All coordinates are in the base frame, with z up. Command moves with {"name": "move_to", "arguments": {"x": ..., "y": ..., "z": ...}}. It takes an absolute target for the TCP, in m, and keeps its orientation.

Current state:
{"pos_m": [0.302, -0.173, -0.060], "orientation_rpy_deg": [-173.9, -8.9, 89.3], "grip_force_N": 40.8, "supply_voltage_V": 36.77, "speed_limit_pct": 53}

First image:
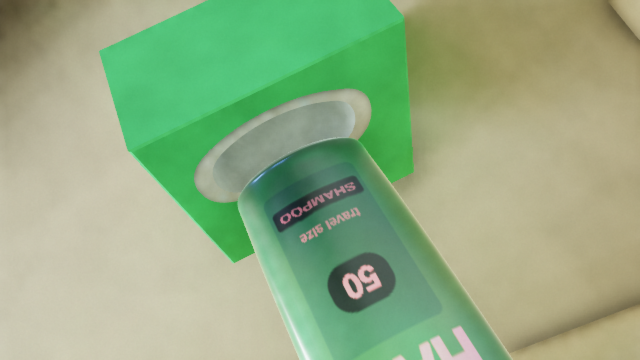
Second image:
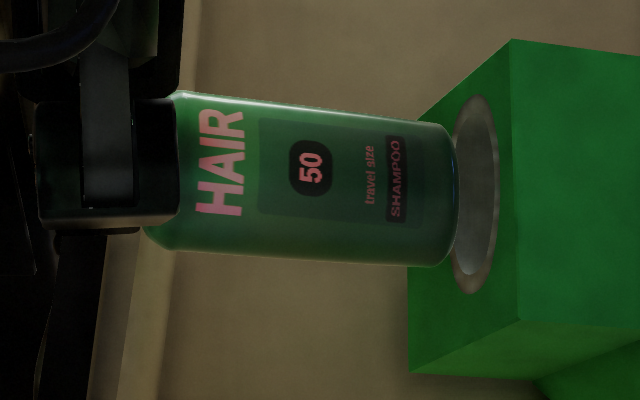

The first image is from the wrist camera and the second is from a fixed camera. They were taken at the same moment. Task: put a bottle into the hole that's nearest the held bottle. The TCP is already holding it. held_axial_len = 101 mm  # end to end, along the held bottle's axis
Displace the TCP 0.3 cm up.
{"name": "move_to", "arguments": {"x": 0.302, "y": -0.173, "z": -0.057}}
